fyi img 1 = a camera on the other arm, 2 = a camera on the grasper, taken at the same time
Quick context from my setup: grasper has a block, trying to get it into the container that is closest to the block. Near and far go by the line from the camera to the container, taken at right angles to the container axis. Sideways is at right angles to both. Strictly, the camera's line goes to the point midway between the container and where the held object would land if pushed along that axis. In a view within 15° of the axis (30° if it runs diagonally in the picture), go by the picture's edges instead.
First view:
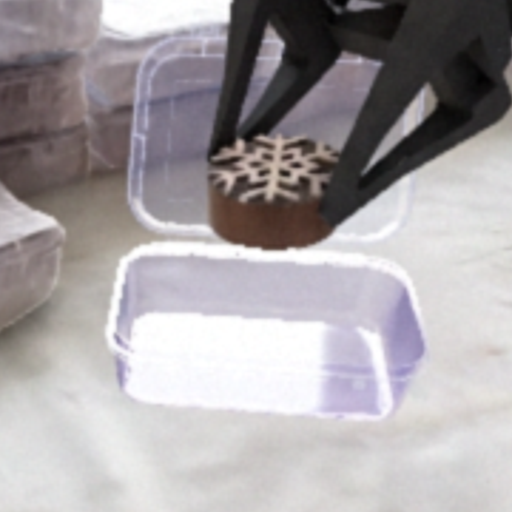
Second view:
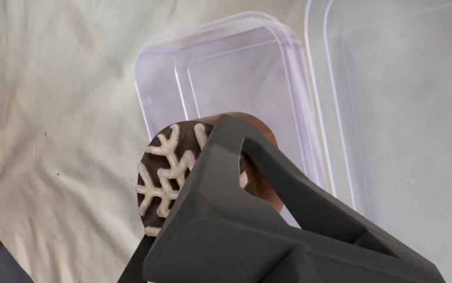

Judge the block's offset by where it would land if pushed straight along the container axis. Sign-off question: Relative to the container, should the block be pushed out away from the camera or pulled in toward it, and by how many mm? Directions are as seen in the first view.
In toward the camera, 20.6 mm

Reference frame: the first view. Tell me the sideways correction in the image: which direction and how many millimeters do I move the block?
Right, 4.3 mm

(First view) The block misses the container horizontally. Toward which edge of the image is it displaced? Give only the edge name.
left

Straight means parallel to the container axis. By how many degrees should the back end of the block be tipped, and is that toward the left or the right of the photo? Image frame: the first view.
8°, toward the right.

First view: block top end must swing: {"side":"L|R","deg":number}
{"side":"R","deg":8}

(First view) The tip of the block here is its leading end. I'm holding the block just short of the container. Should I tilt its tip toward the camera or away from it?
Toward the camera.

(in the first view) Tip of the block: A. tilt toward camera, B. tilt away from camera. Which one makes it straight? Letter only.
A

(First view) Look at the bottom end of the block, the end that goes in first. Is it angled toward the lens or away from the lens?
away
